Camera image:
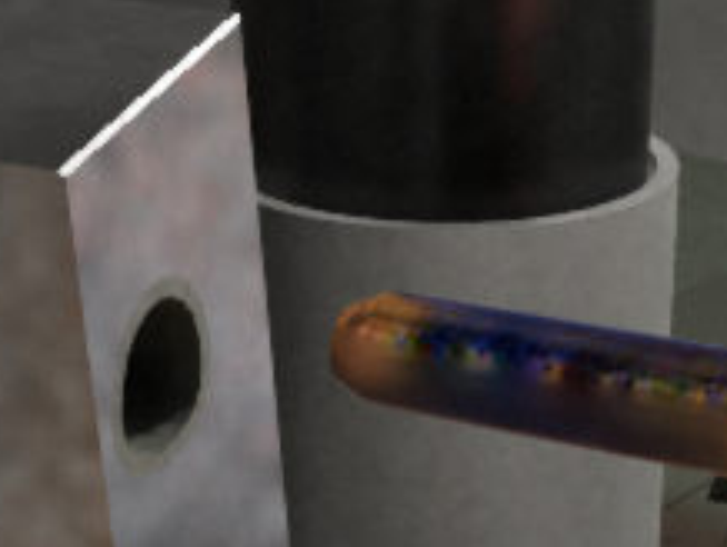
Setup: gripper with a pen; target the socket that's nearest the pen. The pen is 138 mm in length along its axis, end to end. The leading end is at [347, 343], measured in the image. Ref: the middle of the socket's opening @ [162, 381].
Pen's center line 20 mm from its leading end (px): [532, 379]
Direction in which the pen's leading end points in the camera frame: [-0.87, -0.20, 0.45]
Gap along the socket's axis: 24.3 mm
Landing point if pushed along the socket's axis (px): [130, 307]
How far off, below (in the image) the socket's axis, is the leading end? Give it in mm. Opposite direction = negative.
-6.9
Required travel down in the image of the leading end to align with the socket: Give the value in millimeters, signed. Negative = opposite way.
6.9
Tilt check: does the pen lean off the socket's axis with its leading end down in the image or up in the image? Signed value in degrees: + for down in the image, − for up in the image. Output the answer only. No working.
-1.6
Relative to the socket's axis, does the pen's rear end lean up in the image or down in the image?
Down
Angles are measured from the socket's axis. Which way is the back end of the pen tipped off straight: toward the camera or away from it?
The back end is tipped toward the camera.
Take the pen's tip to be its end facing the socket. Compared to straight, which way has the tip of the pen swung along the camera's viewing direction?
Away from the camera
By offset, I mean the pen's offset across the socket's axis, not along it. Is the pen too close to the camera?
Yes.
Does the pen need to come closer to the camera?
No.
